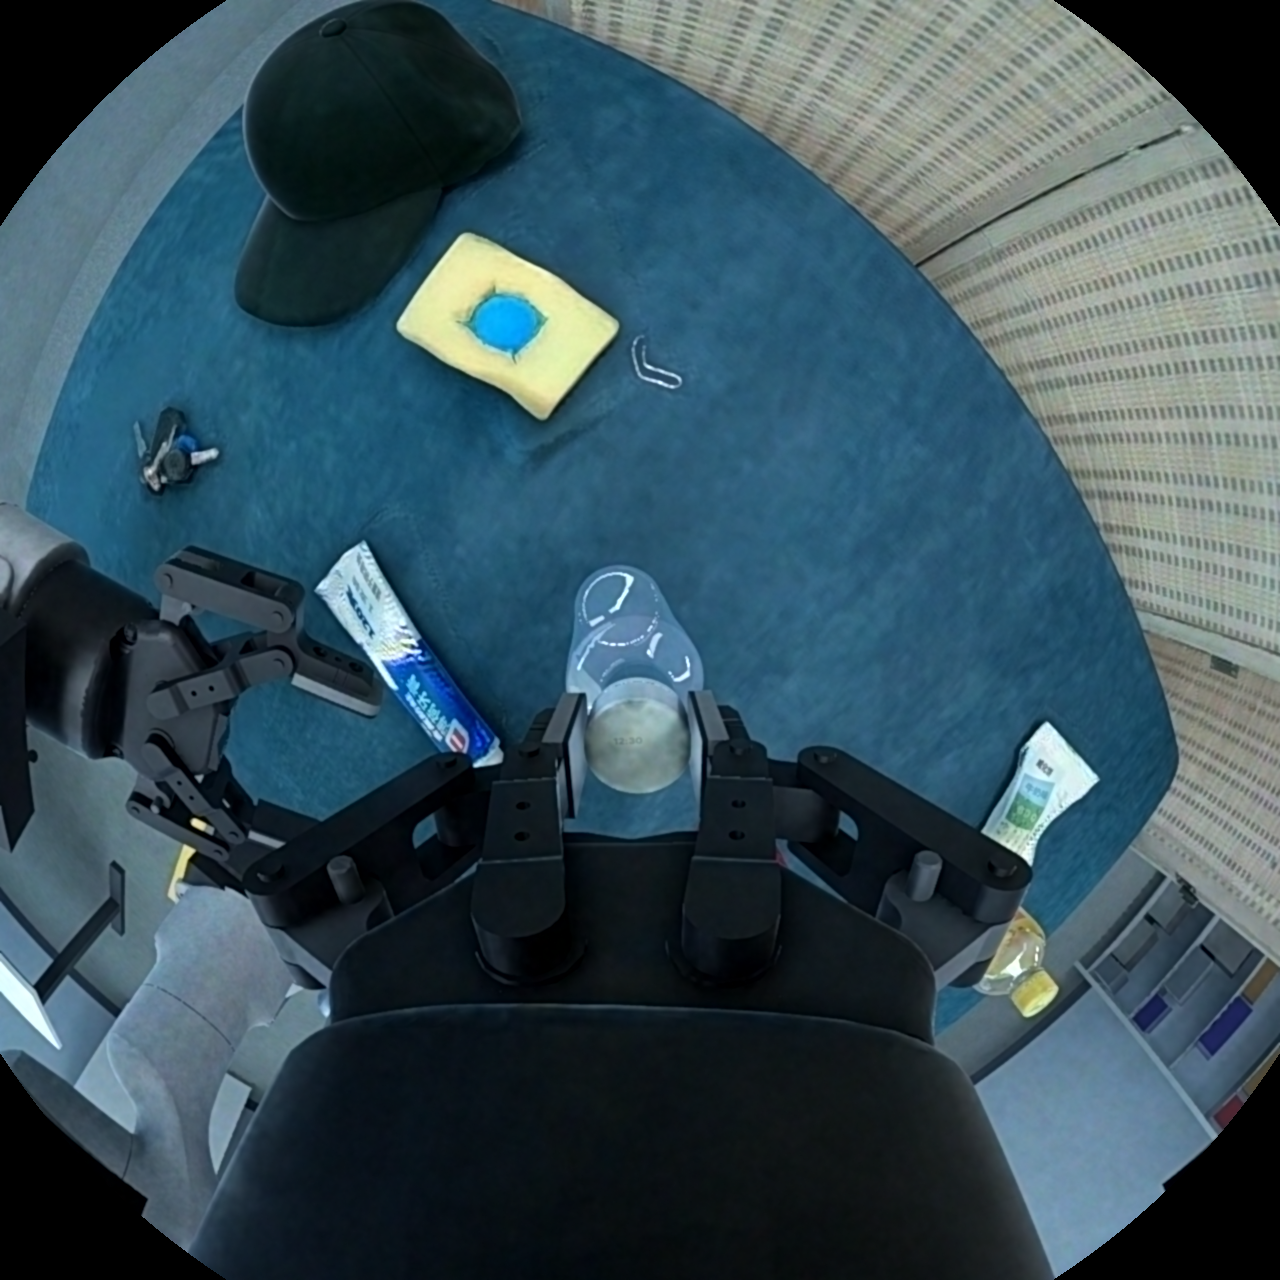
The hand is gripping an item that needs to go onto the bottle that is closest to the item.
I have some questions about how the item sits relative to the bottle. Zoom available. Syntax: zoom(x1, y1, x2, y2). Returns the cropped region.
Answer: zoom(550, 640, 720, 810)
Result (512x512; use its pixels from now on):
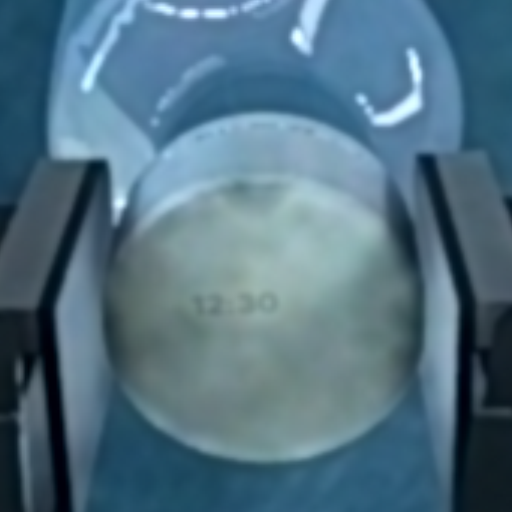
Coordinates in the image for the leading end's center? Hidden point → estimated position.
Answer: (265,251)
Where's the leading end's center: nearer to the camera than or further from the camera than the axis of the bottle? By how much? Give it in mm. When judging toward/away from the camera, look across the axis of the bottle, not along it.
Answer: 2.6 mm nearer
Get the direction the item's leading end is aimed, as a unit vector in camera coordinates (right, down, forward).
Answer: [0.01, -0.29, 0.96]
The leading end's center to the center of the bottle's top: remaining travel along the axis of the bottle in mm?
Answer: 15.8 mm
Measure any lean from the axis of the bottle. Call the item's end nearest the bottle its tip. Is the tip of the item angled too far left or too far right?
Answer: Too far right
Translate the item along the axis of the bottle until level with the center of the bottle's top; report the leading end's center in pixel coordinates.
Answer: (255,193)
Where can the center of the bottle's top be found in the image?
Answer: (274,211)
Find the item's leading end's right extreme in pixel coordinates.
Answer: (414,229)
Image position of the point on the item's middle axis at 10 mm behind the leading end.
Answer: (263,295)
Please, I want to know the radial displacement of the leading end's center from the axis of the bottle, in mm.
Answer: 3.1
